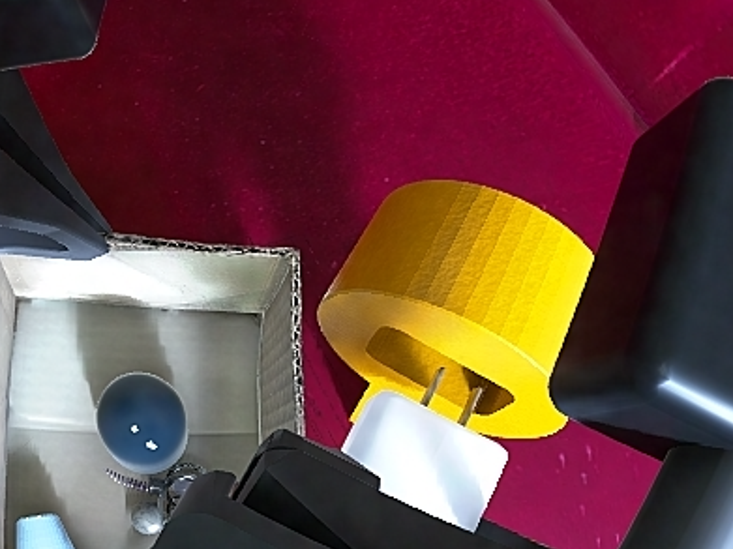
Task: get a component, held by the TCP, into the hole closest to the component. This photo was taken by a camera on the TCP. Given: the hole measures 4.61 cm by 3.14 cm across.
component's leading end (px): (459, 378)
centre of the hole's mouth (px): (437, 374)
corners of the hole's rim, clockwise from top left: (384, 321), (522, 397), (482, 419), (360, 351)
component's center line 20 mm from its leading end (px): (431, 438)
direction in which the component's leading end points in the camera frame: [0.41, -0.74, 0.54]
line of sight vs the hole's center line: 68°
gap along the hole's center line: 1.5 mm
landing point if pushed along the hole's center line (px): (461, 374)
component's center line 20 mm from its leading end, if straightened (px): (431, 437)
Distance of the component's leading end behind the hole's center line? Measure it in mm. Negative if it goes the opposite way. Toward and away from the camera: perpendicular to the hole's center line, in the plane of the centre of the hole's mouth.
-8.1
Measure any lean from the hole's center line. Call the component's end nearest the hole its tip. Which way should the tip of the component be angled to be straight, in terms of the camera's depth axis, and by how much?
Away from the camera, 5°
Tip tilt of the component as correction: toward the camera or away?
As correction, the tip should be tilted 5° away from the camera.
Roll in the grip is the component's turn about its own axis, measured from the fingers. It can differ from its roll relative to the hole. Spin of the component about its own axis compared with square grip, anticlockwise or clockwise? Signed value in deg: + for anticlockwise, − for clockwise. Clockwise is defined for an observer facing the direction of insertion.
2
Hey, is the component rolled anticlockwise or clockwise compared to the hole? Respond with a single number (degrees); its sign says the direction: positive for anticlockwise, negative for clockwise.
-1
